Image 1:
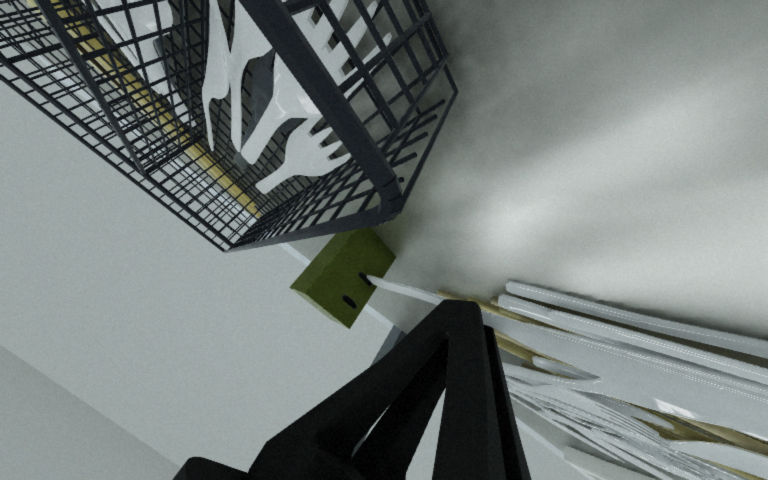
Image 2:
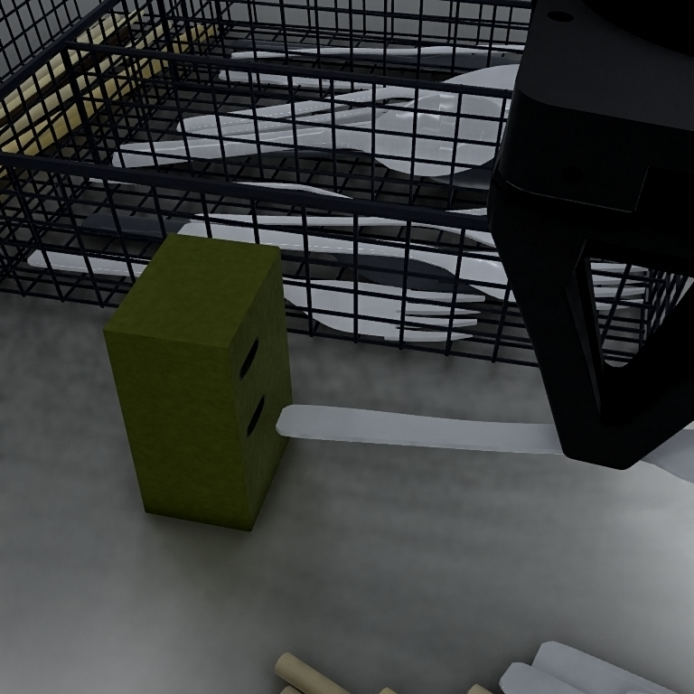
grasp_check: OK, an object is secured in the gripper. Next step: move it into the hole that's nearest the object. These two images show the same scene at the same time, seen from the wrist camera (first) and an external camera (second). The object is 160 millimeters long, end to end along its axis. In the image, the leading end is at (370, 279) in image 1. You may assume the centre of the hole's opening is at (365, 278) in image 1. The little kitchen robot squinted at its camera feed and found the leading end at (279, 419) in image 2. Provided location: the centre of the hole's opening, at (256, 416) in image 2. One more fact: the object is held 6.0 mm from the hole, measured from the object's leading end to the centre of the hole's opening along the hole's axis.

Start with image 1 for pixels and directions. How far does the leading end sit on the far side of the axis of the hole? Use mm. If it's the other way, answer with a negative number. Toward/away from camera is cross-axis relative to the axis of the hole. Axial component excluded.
-0.4
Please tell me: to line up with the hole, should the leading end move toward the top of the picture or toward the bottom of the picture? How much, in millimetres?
0.1 mm up
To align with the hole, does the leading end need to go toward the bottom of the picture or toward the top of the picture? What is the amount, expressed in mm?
0.1 mm up
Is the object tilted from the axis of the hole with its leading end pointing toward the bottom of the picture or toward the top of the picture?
Up
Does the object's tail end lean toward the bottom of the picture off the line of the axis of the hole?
Yes
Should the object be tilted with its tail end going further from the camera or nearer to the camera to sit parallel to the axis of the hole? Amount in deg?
3° further
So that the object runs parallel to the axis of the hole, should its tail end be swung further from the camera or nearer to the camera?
Further
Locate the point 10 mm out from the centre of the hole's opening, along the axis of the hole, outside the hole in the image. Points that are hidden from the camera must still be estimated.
(374, 280)
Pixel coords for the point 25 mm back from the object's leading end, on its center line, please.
(392, 287)
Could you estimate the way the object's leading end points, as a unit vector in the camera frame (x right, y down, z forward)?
[-0.56, -0.04, 0.83]
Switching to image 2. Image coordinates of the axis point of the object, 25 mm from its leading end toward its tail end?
(377, 426)
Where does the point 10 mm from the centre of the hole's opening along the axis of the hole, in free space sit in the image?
(294, 423)
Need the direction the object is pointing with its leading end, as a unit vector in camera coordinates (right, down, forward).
[-0.96, -0.05, 0.28]
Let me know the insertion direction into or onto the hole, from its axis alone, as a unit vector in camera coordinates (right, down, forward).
[-0.97, -0.14, 0.20]
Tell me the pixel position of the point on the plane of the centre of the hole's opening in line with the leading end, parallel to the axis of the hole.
(256, 415)
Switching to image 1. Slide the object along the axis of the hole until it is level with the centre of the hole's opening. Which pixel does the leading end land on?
(365, 278)
